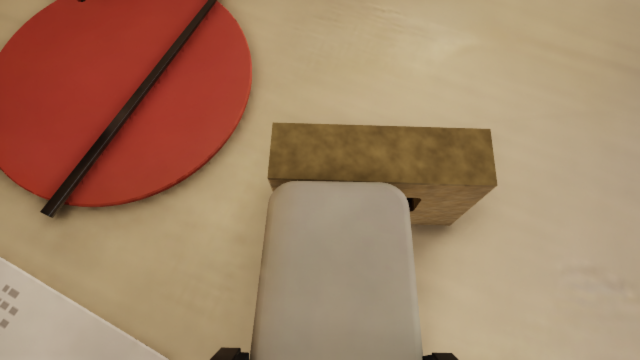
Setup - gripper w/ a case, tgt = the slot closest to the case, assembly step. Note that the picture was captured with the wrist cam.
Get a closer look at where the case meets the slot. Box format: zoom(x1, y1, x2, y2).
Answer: zoom(190, 40, 510, 360)
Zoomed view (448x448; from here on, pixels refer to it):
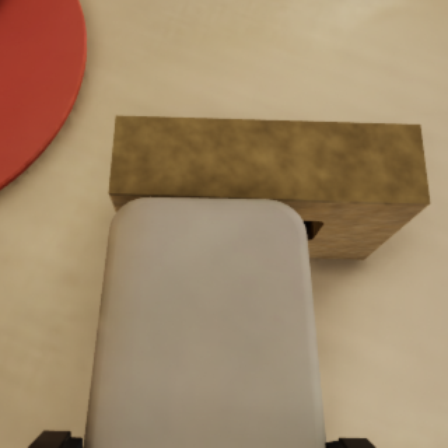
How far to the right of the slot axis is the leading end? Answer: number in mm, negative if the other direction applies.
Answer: -8.7
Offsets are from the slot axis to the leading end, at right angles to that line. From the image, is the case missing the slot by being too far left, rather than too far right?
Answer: Yes
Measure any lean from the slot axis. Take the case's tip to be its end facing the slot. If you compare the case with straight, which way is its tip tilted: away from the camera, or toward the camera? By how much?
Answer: Away from the camera, 11 degrees
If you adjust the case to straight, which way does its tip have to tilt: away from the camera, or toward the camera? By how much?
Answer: Toward the camera, 11 degrees
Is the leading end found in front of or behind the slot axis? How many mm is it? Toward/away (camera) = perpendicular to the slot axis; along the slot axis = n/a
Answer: 26.8 mm in front
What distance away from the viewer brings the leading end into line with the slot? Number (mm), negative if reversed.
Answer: +26.8
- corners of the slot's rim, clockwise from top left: (148, 215), (325, 221), (311, 240), (152, 235)
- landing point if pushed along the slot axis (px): (207, 201)
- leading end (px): (207, 212)
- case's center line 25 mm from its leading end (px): (206, 289)
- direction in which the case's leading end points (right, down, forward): [0.04, -0.85, 0.53]
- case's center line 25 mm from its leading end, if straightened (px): (205, 294)
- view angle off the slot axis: 72°
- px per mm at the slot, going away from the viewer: 0.9
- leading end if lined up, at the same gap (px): (234, 238)
